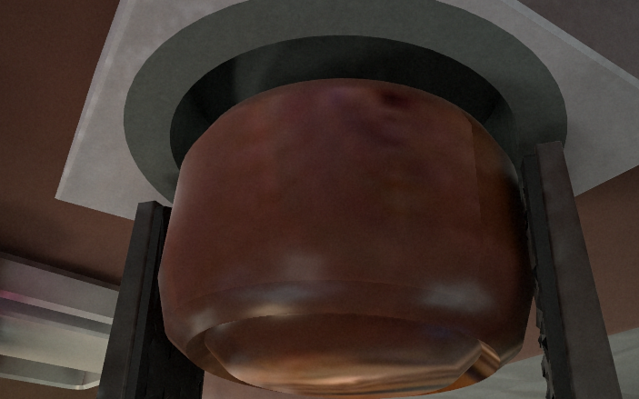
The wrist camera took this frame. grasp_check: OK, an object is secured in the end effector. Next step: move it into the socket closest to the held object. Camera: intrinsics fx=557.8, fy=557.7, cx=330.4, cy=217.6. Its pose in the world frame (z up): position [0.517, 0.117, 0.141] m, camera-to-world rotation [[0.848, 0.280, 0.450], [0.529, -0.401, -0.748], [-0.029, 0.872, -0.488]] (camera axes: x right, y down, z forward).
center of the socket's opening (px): [342, 165]
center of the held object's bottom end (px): [347, 182]
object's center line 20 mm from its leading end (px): [344, 269]
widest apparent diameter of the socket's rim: 350 px
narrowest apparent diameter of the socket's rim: 206 px
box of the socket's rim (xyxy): [169, 35, 519, 241]
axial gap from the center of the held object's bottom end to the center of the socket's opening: 0.5 mm
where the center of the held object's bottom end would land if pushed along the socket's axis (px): [347, 180]
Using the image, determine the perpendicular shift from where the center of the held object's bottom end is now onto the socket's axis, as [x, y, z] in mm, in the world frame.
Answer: [-3.9, 4.2, 0.0]
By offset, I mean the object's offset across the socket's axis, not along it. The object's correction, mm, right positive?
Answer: -1.1 mm
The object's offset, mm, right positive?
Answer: 1.1 mm
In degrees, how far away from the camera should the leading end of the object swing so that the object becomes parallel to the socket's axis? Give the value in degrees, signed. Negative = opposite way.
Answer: 0
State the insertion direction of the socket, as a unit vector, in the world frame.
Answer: [0.00, 0.00, -1.00]
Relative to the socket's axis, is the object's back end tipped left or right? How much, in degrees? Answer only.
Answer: 1° left
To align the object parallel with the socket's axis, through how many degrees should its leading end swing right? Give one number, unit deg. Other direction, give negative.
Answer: -1
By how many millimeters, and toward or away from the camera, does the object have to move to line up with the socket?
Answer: 5.6 mm toward the camera.
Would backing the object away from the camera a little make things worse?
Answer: Yes
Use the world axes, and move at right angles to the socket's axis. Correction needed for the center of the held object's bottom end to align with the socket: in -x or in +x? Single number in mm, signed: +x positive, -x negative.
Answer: -3.9
